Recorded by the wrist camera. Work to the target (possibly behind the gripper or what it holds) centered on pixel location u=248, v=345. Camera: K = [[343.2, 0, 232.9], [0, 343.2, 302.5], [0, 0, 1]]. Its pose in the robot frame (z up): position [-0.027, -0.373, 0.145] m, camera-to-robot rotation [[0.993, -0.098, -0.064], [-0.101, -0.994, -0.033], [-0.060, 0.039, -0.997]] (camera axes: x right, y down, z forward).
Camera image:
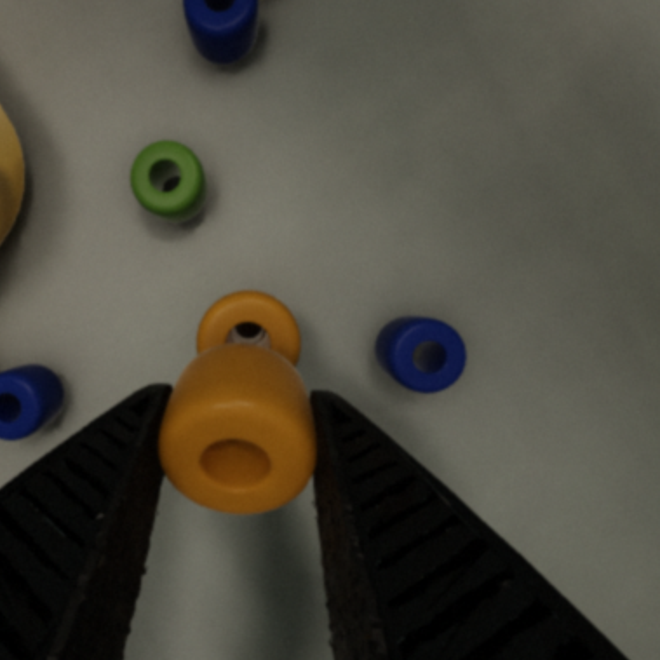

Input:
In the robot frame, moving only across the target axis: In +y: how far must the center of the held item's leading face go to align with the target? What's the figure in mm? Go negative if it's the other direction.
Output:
8.0
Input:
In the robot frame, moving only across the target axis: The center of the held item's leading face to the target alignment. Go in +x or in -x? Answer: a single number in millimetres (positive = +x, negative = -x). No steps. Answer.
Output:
2.0
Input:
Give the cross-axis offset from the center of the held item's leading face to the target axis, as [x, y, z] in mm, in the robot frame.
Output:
[2.0, 8.0, 0.0]
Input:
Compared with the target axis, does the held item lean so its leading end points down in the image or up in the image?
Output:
Up
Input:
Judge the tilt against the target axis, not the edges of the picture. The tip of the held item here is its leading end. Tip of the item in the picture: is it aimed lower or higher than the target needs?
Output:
higher
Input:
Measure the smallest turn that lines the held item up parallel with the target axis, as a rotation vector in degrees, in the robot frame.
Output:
[-22, 3, 0]
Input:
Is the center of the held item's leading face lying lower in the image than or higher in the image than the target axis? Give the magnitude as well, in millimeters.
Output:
8.1 mm lower
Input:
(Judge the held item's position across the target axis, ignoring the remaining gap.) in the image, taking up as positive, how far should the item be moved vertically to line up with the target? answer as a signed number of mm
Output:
+8.1 mm
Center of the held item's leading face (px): (241, 392)
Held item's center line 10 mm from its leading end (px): (238, 426)
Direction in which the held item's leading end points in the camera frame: [0.07, -0.41, 0.91]
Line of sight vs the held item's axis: 39°
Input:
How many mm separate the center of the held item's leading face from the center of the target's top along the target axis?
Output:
Hard to tell when looking along the axis: roughly 6 to 17 mm. A side view would settle it.
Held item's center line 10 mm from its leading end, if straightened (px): (239, 408)
